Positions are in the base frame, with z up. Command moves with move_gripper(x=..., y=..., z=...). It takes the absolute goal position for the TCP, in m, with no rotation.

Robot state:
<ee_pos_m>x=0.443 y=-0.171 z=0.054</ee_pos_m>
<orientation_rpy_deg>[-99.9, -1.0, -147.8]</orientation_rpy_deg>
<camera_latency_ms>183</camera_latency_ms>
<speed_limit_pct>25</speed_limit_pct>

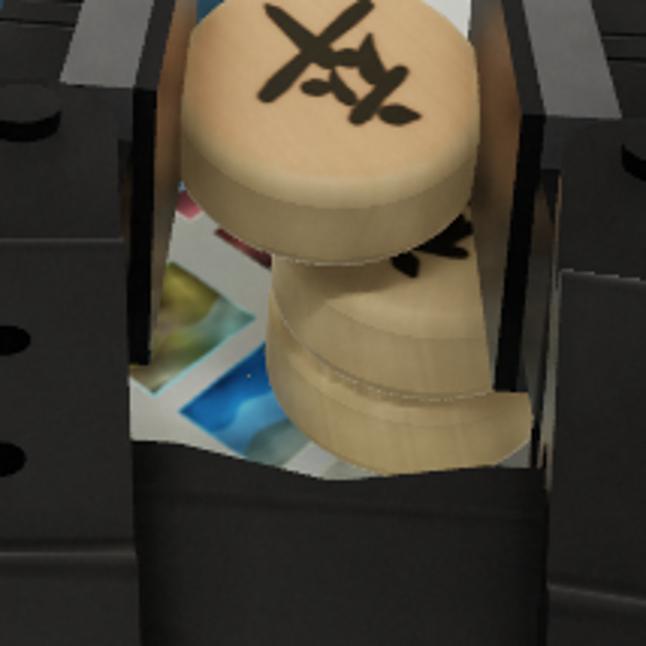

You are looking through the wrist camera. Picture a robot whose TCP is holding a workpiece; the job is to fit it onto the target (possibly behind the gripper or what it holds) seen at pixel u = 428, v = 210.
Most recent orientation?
[-99.9, -1.0, -147.8]
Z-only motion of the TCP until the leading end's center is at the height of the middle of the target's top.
move_gripper(x=0.443, y=-0.171, z=0.049)
